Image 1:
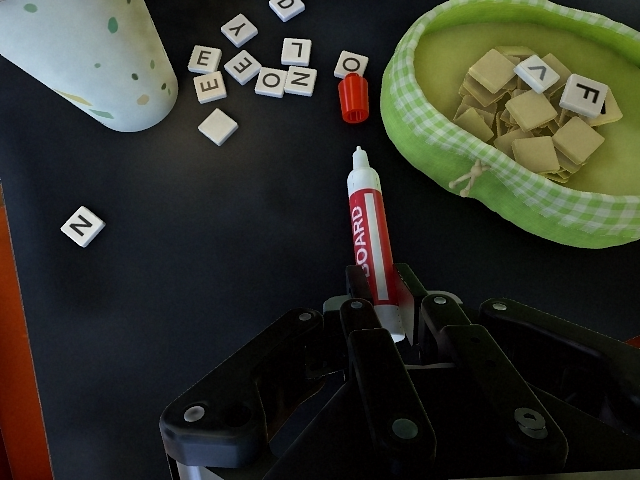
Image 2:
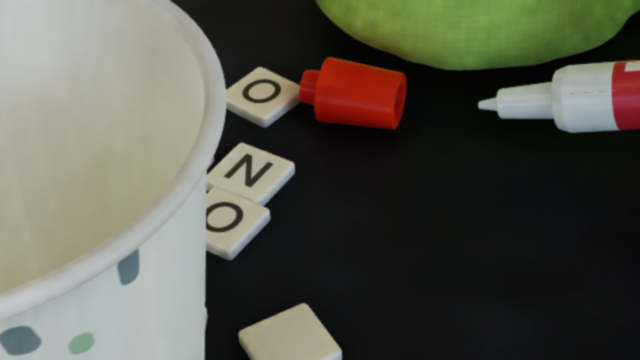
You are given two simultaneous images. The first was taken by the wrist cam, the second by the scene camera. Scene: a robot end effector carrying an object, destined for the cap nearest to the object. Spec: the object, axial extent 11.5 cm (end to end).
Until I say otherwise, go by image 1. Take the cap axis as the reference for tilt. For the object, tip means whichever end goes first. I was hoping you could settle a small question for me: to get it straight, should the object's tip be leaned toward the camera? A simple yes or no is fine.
Yes
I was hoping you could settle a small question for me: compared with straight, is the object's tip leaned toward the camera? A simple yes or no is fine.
No
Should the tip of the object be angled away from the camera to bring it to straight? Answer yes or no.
no
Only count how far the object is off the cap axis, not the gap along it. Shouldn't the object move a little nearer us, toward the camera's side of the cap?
No
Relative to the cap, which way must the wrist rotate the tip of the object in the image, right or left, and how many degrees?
Right, 2 degrees
